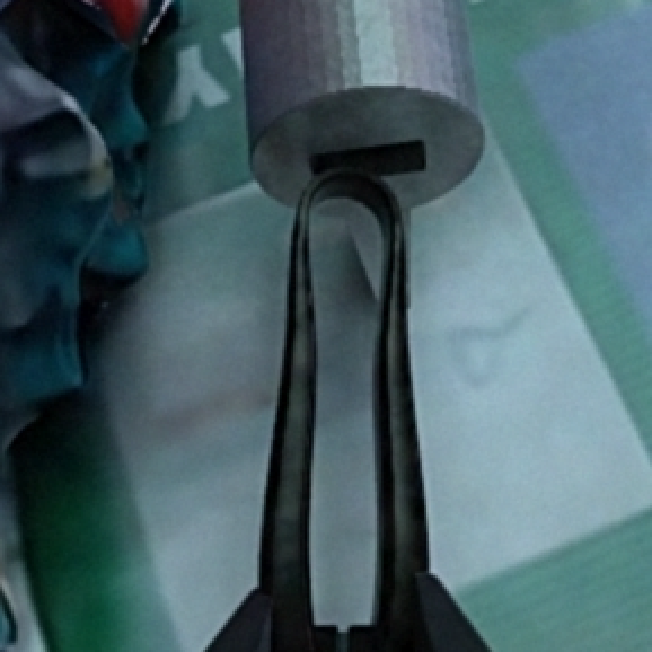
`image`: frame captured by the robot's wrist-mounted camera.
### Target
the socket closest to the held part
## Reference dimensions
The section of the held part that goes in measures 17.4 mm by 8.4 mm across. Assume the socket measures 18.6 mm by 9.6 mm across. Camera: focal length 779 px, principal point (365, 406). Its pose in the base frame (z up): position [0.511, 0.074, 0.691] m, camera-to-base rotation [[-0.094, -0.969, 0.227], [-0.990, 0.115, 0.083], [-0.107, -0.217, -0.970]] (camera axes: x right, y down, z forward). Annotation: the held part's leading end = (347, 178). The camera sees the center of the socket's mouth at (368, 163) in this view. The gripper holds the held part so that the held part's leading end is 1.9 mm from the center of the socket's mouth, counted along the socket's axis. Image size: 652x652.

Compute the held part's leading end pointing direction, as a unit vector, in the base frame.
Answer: [1.00, -0.09, -0.01]
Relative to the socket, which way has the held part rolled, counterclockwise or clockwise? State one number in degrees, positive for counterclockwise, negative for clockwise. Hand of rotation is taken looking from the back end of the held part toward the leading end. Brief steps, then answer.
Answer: Across its leading end, its midline runs from (317, 175) to (376, 180)
Matched to the socket, that would run from (317, 179) to (376, 176)
So it's rolled about 17° clockwise
Answer: -17
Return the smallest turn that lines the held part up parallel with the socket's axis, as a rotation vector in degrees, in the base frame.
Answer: [0, -1, 5]
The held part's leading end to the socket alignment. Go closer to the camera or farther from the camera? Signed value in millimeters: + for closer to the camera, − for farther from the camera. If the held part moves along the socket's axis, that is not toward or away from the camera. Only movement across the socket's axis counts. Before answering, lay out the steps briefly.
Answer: Leading end at (347, 178), socket at (368, 163)
Gap along the axis ≈ 1.9 mm
Pushed straight in, it lands at (346, 167)
Its miss has a component of 1.3 px farther from the camera
Scale that way ≈ 3.29 px/mm
Offset = 1.3 / 3.29 = 0.4 mm
Answer: 0.4
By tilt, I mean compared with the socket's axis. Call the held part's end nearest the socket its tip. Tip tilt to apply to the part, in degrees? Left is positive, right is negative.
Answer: +5°
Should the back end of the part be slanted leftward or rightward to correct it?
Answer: It should be slanted rightward.
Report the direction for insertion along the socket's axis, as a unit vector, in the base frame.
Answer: [1.00, 0.00, 0.00]
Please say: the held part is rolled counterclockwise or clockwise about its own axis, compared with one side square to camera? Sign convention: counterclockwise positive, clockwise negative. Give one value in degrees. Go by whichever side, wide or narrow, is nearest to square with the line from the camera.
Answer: -9
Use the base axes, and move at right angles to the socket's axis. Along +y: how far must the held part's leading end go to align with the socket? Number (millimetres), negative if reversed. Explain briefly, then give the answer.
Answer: Move right ≈ 3.6 mm, along [0.00, -1.00, -0.06]
Move farther from the camera ≈ -0.4 mm, along [0.00, 0.06, -1.00]
y: 3.6 × -1.0 + -0.4 × 0.06 = -3.6 mm
Answer: -3.6
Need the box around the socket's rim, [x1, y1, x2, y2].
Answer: [305, 138, 426, 186]
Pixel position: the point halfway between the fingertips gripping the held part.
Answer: (344, 611)
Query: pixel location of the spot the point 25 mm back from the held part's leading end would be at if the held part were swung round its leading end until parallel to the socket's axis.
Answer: (361, 325)
